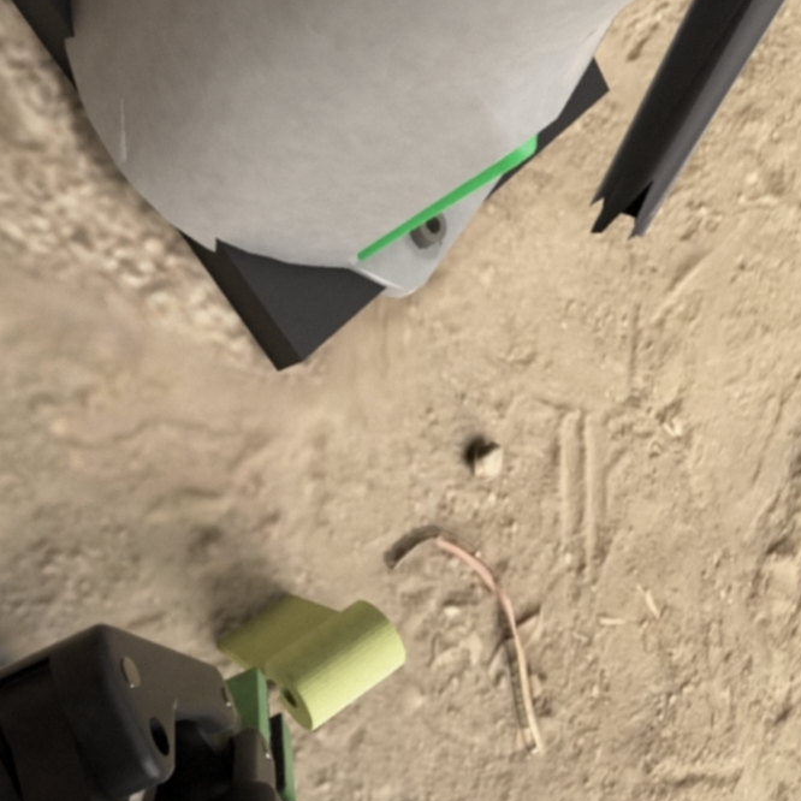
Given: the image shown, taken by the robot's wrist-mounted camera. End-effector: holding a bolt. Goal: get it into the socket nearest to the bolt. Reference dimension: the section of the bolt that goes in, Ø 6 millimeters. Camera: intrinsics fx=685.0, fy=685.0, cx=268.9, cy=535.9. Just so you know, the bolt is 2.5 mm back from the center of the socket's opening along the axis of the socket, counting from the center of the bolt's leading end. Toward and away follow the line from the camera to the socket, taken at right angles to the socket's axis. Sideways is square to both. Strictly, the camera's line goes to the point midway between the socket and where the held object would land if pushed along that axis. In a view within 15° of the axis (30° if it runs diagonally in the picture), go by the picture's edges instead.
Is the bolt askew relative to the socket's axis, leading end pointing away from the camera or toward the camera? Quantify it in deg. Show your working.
If it were straight, the bolt would be seen about 76° from end-on
It's seen about 72° from end-on
Its rear end leans 76 - 72 = 4° toward the camera, so its leading end points away from the camera
Answer: Away, 4°

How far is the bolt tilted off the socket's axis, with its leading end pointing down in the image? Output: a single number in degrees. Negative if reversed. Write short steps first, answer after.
Leading end at (275, 686)
10 mm back along its center line: (248, 705)
If it were straight, that would be at (247, 705)
The difference has a component of 0.7 px down in the image
At about 3.46 px/mm, that's 0.7 / 3.46 = 0.2 mm
Its rear end leans asin(0.2 / 10) = 1° that way, so its leading end points up in the image
Answer: -1

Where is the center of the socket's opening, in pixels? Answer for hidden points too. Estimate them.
(288, 696)

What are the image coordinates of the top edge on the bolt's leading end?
(269, 678)

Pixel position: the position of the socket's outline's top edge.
(280, 683)

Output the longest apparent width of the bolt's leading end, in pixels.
20 px

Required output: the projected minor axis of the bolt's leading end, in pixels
6 px

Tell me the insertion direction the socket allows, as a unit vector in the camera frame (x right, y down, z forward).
[0.81, -0.48, 0.35]

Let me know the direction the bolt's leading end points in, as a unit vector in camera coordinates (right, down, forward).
[0.78, -0.47, 0.41]

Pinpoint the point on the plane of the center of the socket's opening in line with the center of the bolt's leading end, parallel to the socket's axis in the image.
(281, 682)
